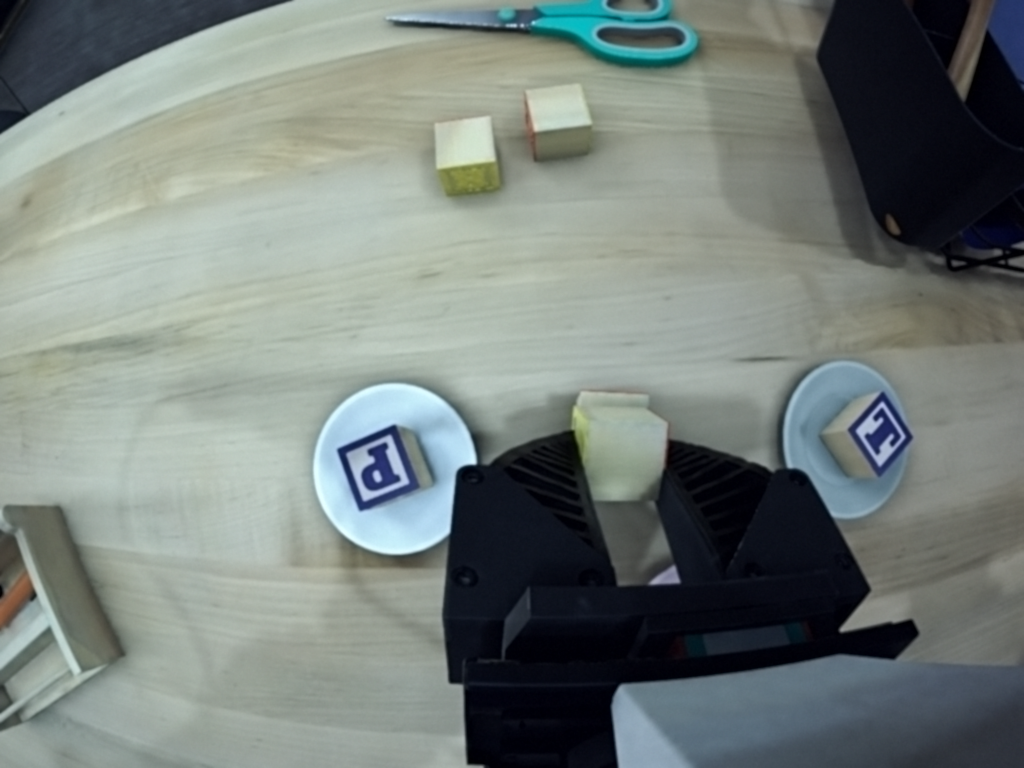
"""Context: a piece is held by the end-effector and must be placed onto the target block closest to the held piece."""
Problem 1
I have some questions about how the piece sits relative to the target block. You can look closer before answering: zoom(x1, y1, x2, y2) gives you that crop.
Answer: zoom(530, 370, 700, 540)
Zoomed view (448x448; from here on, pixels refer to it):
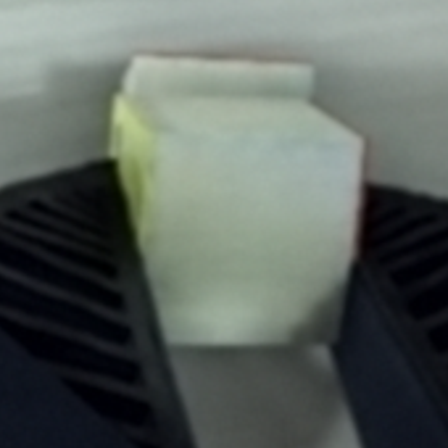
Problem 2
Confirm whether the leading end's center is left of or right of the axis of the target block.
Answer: Left
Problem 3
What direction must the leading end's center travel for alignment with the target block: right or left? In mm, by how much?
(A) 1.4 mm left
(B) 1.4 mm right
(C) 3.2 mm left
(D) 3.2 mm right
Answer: D
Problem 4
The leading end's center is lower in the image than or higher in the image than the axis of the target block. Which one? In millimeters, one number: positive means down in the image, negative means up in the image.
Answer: 6.6
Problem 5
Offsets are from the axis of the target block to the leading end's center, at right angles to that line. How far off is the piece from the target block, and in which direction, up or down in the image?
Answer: 6.6 mm down
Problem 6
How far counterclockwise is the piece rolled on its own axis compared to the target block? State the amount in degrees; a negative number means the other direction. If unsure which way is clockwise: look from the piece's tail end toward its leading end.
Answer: 1
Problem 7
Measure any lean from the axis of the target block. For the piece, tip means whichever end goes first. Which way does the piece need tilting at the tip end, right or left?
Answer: Right
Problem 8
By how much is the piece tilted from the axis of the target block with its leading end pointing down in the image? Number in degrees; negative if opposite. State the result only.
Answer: -17
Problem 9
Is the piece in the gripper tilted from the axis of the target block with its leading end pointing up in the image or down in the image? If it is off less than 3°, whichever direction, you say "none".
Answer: Up
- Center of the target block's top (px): (221, 149)
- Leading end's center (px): (206, 190)
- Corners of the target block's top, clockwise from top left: (133, 49), (314, 59), (308, 250), (123, 242)
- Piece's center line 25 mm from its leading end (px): (245, 235)
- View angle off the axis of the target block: 9°
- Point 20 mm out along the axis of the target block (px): (238, 138)
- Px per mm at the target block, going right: 6.3
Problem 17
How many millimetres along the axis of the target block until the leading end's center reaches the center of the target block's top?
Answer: Can't tell exactly when looking along the axis: roughly 0 to 10 mm. A look from the side would help.
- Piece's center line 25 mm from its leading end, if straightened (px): (228, 179)
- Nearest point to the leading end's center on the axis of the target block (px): (226, 146)
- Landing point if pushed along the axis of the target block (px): (201, 192)
